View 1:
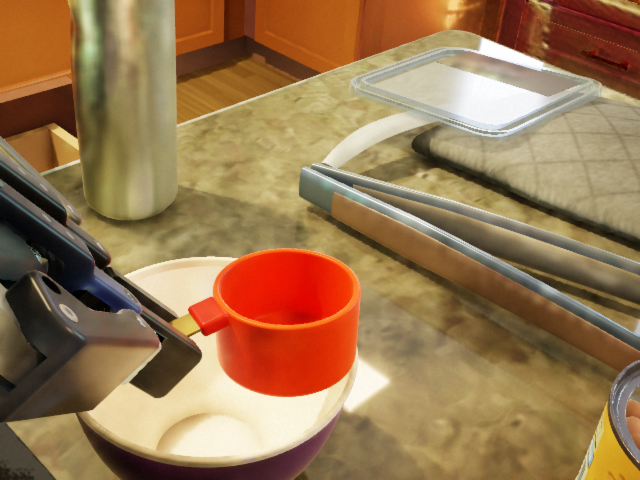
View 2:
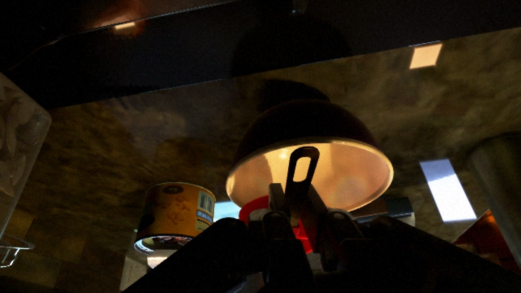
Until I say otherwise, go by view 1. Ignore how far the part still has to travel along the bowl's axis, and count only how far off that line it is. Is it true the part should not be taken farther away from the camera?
No
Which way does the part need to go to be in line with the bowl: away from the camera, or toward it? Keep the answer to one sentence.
It needs to go away from the camera.
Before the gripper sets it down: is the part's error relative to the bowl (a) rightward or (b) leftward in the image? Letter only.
a
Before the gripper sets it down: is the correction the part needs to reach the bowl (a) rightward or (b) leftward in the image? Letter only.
b
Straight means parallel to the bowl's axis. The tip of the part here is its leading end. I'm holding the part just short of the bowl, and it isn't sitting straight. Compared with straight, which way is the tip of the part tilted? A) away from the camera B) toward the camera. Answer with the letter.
B
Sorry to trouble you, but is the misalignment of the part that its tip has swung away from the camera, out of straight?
No
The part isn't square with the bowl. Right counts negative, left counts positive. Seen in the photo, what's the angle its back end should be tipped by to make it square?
-3°
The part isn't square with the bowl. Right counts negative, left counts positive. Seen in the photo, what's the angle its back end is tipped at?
3°
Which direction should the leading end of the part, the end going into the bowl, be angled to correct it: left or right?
left
